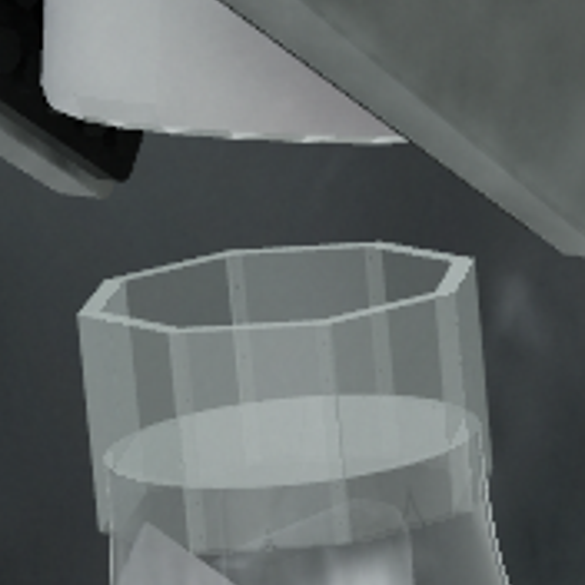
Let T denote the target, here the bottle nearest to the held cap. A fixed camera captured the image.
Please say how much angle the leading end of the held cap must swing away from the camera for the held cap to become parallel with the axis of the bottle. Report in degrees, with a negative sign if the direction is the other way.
5.5
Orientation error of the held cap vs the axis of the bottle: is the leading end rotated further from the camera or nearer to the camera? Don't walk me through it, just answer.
nearer
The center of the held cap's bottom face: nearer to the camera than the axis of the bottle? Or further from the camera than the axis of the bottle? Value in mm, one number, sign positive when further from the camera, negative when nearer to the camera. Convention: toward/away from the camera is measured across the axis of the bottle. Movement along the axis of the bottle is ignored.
0.8
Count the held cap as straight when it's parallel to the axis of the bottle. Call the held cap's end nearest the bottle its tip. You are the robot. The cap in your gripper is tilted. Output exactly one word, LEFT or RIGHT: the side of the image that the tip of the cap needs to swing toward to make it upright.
RIGHT
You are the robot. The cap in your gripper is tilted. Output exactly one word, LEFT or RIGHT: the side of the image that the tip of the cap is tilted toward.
LEFT
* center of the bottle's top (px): (274, 285)
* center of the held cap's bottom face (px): (283, 123)
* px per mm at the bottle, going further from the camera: 3.0
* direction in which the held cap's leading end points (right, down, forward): [-0.05, 0.99, 0.14]
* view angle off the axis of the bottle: 78.2°
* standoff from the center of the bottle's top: 11.0 mm
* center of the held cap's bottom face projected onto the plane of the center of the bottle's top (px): (296, 280)
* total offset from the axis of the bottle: 1.7 mm
